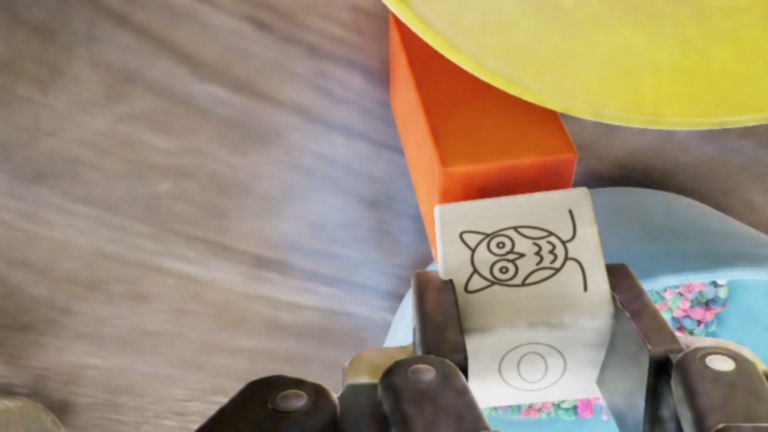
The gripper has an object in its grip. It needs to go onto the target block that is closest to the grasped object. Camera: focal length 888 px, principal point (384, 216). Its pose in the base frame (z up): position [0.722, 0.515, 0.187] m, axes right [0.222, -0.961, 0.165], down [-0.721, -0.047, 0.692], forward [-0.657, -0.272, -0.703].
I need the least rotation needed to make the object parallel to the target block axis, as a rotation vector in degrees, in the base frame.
[7, 8, 0]
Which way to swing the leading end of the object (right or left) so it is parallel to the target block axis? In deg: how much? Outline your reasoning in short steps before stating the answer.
Leading end at (514, 239)
20 mm back along its center line: (525, 322)
If it were straight, that would be at (542, 314)
The difference has a component of 18.6 px left
At about 5.31 px/mm, that's 18.6 / 5.31 = 3.5 mm
Its back end leans asin(3.5 / 20) = 10° that way, so its leading end points right
Answer: left, 10 deg
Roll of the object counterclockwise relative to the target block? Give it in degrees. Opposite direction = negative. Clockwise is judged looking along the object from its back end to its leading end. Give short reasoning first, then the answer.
Across its leading end, its midline runs from (442, 247) to (587, 230)
Matched to the target block, that would run from (441, 240) to (586, 238)
So it's rolled about 10° counterclockwise
Answer: 10
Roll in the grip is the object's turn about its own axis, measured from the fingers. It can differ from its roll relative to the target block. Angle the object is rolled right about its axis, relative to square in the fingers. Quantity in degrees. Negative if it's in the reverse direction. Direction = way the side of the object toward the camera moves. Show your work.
Across its leading end, its midline runs from (442, 247) to (587, 230)
Square in the fingers, that would run from (441, 240) to (586, 238)
So it's rolled about 10° left
Answer: -10
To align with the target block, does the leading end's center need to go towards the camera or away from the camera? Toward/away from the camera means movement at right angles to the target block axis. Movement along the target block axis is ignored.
towards
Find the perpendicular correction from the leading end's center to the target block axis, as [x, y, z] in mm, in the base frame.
[0.7, 0.4, 0.0]
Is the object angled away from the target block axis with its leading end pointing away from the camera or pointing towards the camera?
towards
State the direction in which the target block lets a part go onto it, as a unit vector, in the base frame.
[0.00, 0.00, -1.00]
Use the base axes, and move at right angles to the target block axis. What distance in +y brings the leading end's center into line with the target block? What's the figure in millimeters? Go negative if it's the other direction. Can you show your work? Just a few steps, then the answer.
Move right ≈ 0.0 mm, along [0.54, -0.84, 0.00]
Move away from the camera ≈ -0.8 mm, along [-0.84, -0.54, 0.00]
y: 0.0 × -0.84 + -0.8 × -0.54 = 0.4 mm
Answer: 0.4
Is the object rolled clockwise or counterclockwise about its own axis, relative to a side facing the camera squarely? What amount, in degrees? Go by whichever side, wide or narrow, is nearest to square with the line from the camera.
clockwise, 2 deg
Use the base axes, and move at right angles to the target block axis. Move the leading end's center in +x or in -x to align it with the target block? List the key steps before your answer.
Move right ≈ 0.0 mm, along [0.54, -0.84, 0.00]
Move away from the camera ≈ -0.8 mm, along [-0.84, -0.54, 0.00]
x: 0.0 × 0.54 + -0.8 × -0.84 = 0.7 mm
Answer: +x
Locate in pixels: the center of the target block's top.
(504, 213)
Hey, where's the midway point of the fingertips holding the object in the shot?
(515, 313)
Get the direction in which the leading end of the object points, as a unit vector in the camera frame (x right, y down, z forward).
[-0.02, -0.78, 0.63]
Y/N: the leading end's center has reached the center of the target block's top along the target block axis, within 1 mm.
no
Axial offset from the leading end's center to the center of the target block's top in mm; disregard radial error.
7.1 mm
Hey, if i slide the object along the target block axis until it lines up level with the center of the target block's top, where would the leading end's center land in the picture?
(505, 215)
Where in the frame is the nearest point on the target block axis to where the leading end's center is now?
(513, 236)
